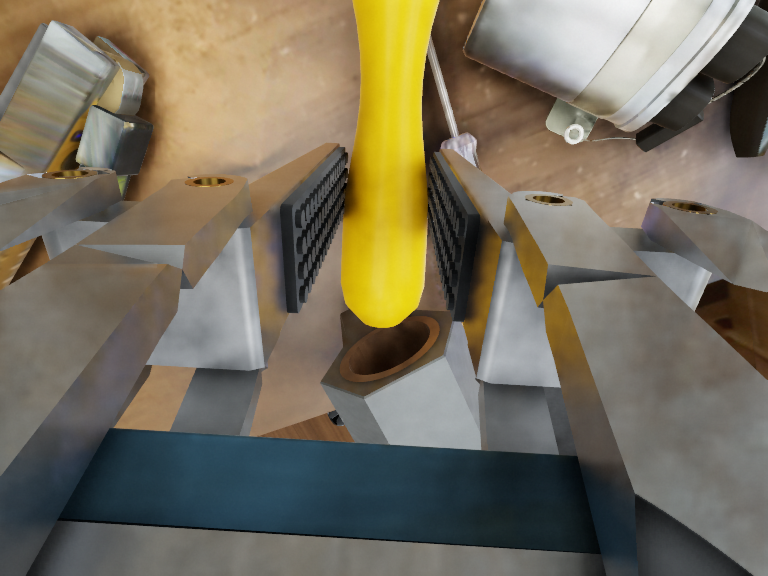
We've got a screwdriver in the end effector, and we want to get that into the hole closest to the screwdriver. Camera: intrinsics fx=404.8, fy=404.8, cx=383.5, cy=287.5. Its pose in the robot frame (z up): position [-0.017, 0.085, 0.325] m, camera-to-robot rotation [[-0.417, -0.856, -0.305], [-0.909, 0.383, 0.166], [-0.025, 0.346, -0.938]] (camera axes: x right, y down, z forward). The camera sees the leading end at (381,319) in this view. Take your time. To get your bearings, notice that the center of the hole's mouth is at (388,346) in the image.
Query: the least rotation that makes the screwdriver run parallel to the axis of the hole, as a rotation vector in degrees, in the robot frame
[0, 1, 26]

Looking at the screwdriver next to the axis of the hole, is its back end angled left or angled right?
Right

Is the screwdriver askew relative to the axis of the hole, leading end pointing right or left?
Left

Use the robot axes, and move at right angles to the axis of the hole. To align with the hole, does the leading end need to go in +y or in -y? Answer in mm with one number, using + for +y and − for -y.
2.0

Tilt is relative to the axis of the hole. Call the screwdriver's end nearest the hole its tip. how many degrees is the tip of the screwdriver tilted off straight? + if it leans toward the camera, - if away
-7°

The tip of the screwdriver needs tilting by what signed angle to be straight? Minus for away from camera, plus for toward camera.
+7°

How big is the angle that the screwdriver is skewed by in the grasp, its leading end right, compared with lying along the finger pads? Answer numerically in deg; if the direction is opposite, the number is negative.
1
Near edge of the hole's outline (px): (398,365)
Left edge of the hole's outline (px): (348,366)
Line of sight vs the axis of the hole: 65°
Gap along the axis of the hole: 10.6 mm
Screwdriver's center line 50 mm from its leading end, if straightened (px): (315,187)
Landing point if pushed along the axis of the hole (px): (393,343)
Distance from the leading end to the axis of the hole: 2.0 mm
